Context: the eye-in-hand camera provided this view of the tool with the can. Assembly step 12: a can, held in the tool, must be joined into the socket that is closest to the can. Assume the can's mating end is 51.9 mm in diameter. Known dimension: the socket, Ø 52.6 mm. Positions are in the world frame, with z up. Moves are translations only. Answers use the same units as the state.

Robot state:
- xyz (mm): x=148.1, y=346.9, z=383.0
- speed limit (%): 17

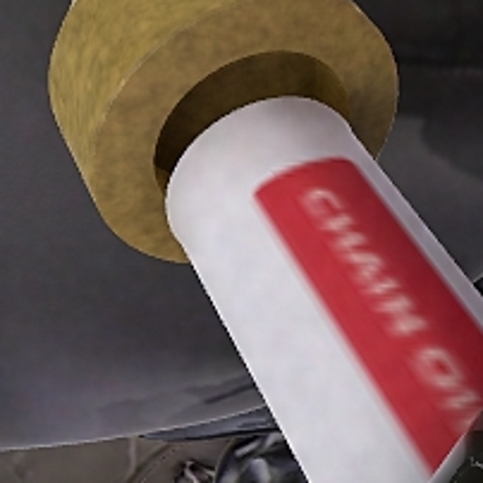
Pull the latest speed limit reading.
17%

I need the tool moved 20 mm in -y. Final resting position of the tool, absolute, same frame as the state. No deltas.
x=148.1, y=326.9, z=383.0
